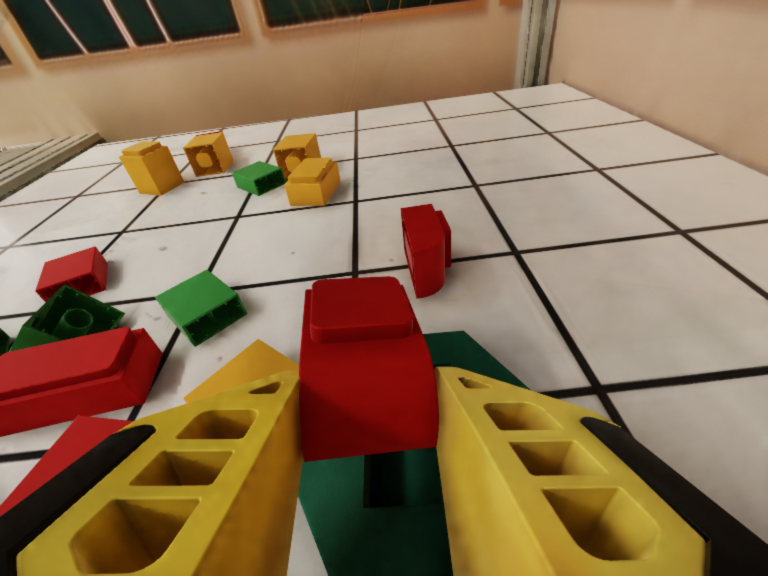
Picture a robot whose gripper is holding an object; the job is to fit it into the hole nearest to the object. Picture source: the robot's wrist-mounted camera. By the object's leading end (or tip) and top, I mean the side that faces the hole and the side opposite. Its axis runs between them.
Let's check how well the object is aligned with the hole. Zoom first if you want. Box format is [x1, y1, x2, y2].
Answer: [190, 166, 600, 576]
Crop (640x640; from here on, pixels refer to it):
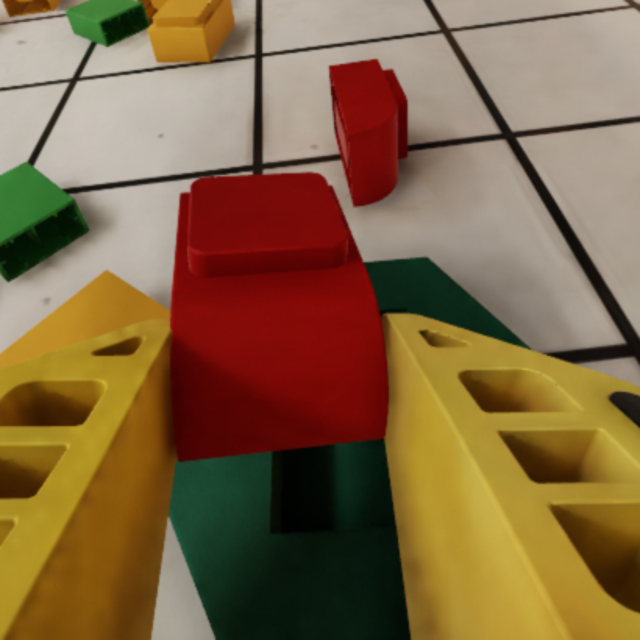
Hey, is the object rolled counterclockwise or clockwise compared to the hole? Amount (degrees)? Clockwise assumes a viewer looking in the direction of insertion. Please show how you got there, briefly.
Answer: Across its leading end, its midline runs from (182, 346) to (352, 331)
Matched to the hole, that would run from (184, 338) to (353, 340)
So it's rolled about 8° counterclockwise
=> 8° counterclockwise
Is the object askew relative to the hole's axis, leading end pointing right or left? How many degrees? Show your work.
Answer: Leading end at (269, 339)
20 mm back along its center line: (268, 250)
If it were straight, that would be at (251, 266)
The difference has a component of 18.7 px right
At about 5.97 px/mm, that's 18.7 / 5.97 = 3.1 mm
Its top leans asin(3.1 / 20) = 9° that way, so its leading end points left
=> 9° left
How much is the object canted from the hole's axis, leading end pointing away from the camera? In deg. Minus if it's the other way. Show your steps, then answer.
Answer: If it were straight, the object would be seen about 37° from end-on
It's seen about 47° from end-on
Its top leans 47 - 37 = 10° away from the camera, so its leading end points towards the camera
=> -10
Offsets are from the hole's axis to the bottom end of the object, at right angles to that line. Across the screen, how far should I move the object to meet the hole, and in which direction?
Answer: 13.4 mm to the right
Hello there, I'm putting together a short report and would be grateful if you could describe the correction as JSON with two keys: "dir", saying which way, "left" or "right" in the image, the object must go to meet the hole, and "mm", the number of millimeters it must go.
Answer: {"dir": "right", "mm": 13.4}
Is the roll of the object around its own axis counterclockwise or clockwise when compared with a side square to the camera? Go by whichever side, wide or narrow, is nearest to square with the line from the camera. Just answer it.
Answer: Counterclockwise
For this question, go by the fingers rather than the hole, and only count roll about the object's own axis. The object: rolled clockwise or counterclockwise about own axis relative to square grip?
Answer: Counterclockwise
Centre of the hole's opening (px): (349, 404)
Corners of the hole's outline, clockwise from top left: (276, 318), (408, 307), (451, 523), (269, 534)
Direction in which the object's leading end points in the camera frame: [-0.02, 0.88, 0.48]
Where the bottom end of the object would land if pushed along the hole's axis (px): (286, 410)
